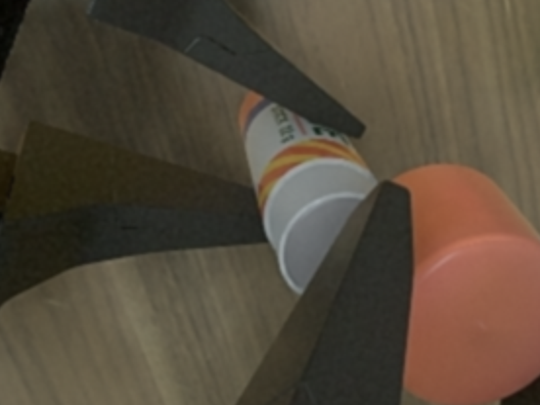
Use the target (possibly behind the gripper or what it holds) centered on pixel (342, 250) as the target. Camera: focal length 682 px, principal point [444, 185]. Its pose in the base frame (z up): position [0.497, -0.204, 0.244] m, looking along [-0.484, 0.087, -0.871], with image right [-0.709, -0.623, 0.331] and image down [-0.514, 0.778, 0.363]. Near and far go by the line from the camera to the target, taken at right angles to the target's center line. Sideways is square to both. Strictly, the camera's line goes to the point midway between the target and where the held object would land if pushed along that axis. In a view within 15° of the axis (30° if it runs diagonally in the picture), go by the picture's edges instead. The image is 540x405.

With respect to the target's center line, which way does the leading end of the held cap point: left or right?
right
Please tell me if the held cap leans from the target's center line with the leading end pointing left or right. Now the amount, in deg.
right, 4 deg
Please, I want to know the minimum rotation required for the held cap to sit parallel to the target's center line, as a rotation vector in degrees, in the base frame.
[3, -2, 0]
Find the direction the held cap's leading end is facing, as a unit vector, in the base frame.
[-0.03, -0.06, -1.00]
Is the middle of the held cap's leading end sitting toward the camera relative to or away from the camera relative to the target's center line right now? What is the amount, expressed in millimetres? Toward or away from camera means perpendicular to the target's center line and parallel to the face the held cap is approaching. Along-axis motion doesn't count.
toward, 7.0 mm
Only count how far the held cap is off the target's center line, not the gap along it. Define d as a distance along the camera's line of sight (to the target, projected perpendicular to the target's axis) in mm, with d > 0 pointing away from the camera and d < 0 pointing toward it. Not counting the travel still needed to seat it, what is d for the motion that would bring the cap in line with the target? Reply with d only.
7.0
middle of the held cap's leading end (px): [435, 241]
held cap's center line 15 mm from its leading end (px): [462, 289]
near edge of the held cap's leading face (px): [399, 174]
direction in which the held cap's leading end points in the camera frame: [-0.28, -0.39, 0.88]
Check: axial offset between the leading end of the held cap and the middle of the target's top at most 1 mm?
no
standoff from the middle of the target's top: 25.5 mm
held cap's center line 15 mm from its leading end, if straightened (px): [468, 286]
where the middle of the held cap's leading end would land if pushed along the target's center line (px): [393, 185]
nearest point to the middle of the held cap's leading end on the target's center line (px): [373, 319]
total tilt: 4 deg
